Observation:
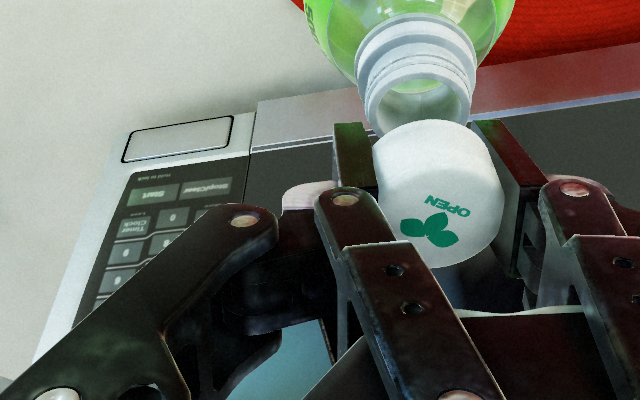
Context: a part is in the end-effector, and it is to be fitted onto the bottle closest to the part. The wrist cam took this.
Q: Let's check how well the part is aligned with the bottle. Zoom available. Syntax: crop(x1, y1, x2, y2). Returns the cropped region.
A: crop(260, 0, 560, 300)
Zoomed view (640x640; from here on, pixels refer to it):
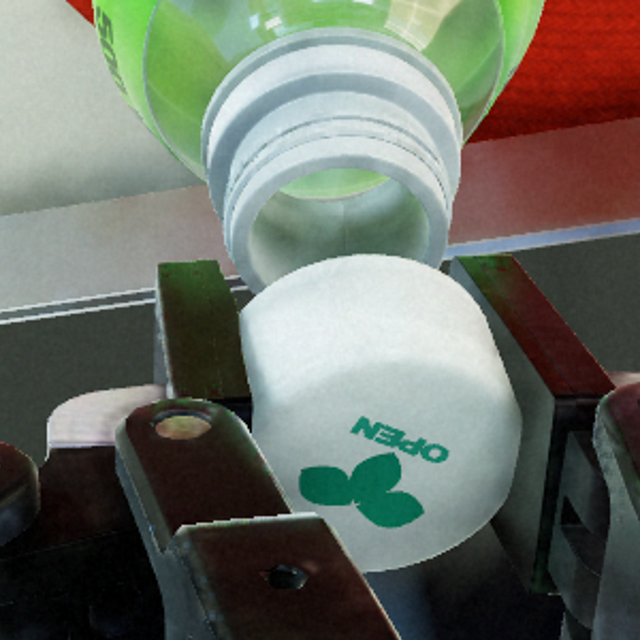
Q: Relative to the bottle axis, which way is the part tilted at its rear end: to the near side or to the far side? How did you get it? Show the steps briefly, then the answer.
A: Leading end at (350, 366)
10 mm back along its center line: (366, 425)
If it were straight, that would be at (356, 433)
The difference has a component of 6.7 px to the near side
At about 6.76 px/mm, that's 6.7 / 6.76 = 1.0 mm
Its rear end leans asin(1.0 / 10) = 6° that way, so its leading end points to the far side
Answer: near side
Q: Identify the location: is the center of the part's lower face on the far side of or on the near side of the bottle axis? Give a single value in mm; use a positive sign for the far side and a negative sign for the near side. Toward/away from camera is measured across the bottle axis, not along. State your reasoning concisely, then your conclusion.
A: Leading end at (350, 366), bottle at (339, 243)
Gap along the axis ≈ 21.0 mm
Pushed straight on, it lands at (339, 242)
Its miss has a component of 0.8 px to the near side
Scale that way ≈ 6.67 px/mm
Offset = 0.8 / 6.67 = 0.1 mm
Answer: -0.1
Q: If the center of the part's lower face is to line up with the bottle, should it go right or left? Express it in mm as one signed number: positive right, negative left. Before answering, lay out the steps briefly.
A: Leading end at (350, 366), bottle at (339, 243)
Gap along the axis ≈ 21.0 mm
Pushed straight on, it lands at (339, 242)
Its miss has a component of 0.7 px right
Scale that way ≈ 8.65 px/mm
Offset = 0.7 / 8.65 = 0.1 mm
Answer: -0.1
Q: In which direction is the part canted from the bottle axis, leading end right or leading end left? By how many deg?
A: 6 deg left
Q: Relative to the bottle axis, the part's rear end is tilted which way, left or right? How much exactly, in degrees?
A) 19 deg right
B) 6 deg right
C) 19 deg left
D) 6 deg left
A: B
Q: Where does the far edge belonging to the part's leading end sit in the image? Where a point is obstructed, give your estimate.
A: (360, 469)
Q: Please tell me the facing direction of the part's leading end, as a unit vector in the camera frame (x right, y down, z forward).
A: [-0.05, -0.63, 0.77]
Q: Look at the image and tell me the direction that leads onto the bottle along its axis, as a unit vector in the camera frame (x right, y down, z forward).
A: [0.04, -0.72, 0.70]
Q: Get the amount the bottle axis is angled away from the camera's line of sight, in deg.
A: 39
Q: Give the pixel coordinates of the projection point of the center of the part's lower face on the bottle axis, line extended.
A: (349, 367)
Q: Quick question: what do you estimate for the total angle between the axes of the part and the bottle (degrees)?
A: 8
